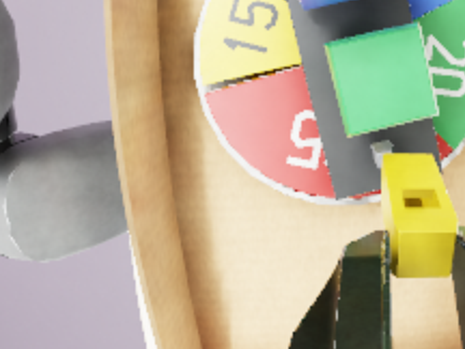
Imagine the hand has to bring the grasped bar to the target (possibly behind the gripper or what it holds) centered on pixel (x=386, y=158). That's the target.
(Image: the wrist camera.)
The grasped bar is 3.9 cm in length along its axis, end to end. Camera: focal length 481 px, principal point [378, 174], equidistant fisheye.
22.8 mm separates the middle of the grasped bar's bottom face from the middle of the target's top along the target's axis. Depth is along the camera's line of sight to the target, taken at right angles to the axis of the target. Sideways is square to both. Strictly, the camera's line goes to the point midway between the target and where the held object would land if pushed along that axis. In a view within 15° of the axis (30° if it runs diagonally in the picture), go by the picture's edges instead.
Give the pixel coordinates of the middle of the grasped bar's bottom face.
[406, 176]

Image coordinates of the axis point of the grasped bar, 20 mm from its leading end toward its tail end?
[415, 211]

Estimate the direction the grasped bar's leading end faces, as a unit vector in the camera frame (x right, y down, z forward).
[-0.06, -0.43, 0.90]

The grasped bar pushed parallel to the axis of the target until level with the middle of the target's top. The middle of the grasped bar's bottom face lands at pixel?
[394, 157]

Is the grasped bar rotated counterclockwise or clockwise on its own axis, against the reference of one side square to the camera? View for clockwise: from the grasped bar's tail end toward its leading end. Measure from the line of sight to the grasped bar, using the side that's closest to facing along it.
clockwise

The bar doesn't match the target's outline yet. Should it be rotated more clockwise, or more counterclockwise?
It should be rotated more counterclockwise.

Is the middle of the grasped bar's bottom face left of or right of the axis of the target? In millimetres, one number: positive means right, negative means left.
3

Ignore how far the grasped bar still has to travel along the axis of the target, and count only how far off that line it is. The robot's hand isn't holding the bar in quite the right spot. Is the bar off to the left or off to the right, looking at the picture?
It's off to the right.

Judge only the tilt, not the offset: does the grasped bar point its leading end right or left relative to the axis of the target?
right

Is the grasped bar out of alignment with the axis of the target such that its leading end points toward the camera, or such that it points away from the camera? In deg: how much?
toward, 7°

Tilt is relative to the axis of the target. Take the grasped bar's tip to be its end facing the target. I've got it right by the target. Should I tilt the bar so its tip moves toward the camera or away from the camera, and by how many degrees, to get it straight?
Tip away from the camera, 7°
